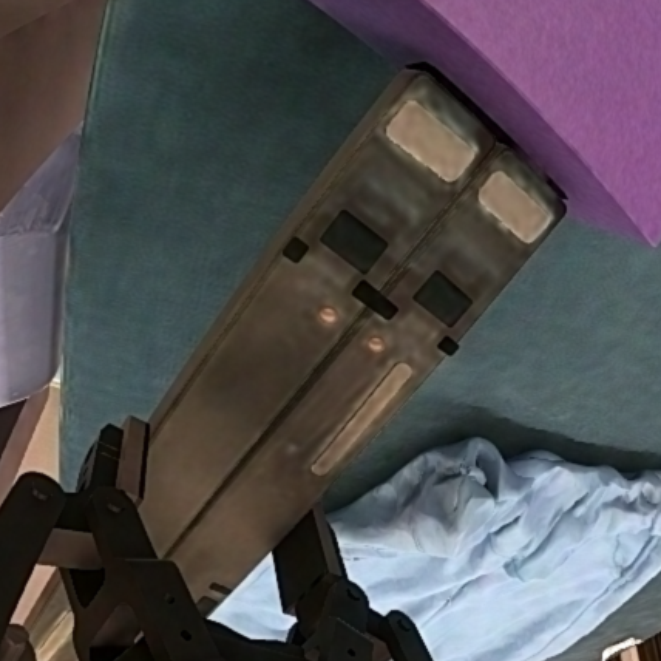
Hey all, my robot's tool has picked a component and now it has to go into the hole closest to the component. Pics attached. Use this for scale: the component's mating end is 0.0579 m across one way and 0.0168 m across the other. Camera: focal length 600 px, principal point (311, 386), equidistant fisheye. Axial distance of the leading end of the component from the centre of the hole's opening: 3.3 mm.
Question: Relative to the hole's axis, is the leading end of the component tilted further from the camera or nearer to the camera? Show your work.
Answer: If it were straight, the component would be seen about 73° from end-on
It's seen about 81° from end-on
Its rear end leans 81 - 73 = 8° further from the camera, so its leading end points nearer to the camera
Answer: nearer
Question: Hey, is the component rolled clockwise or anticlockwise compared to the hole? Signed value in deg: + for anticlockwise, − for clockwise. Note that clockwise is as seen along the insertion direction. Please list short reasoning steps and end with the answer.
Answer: Across its leading end, its midline runs from (414, 66) to (558, 200)
Matched to the hole, that would run from (414, 66) to (559, 200)
So it's rolled about 0°
Answer: 0
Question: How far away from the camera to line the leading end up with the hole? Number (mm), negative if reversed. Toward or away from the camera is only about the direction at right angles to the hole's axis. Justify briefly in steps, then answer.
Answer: Leading end at (493, 136), hole at (491, 132)
Gap along the axis ≈ 3.3 mm
Pushed straight in, it lands at (500, 126)
Its miss has a component of 10.2 px nearer to the camera
Scale that way ≈ 1.07 px/mm
Offset = 10.2 / 1.07 = 9.5 mm
Answer: 9.5
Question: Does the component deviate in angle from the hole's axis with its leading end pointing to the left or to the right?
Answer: right
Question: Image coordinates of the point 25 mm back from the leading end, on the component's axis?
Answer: (434, 207)
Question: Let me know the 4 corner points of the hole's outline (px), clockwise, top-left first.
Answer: (401, 65), (428, 60), (572, 201), (539, 192)
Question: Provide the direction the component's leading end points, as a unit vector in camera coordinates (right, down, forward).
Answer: [0.60, -0.72, -0.35]
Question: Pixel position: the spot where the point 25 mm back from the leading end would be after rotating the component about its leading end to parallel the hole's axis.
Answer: (439, 210)
